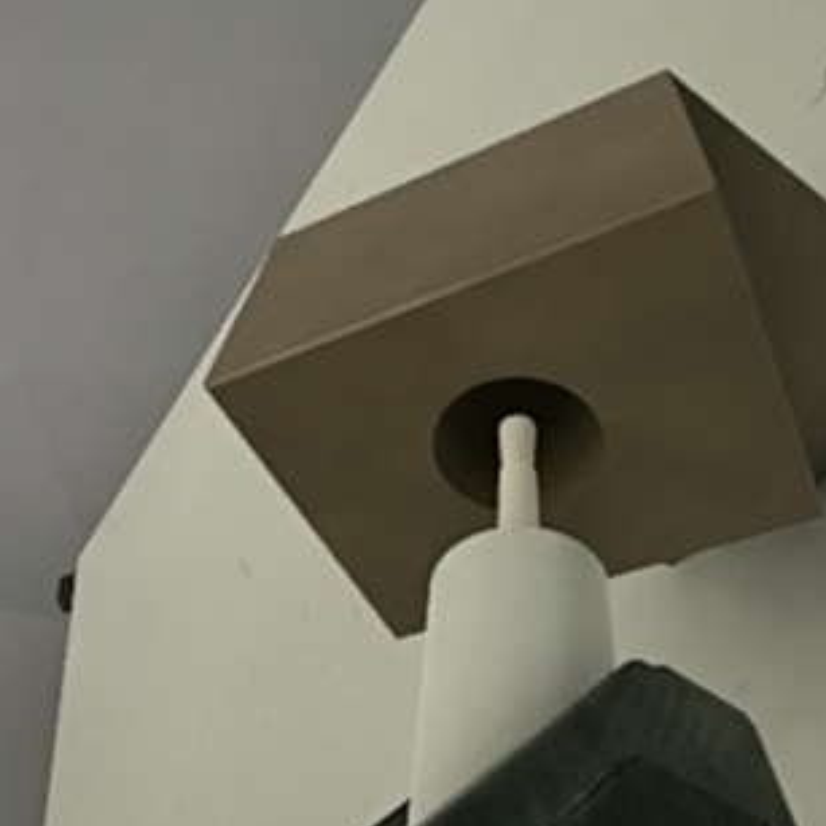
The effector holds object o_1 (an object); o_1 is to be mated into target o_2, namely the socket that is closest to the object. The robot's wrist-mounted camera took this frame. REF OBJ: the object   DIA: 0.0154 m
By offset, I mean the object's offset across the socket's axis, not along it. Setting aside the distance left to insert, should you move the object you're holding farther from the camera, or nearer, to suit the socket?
Farther
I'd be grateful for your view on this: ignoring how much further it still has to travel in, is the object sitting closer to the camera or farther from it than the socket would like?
closer
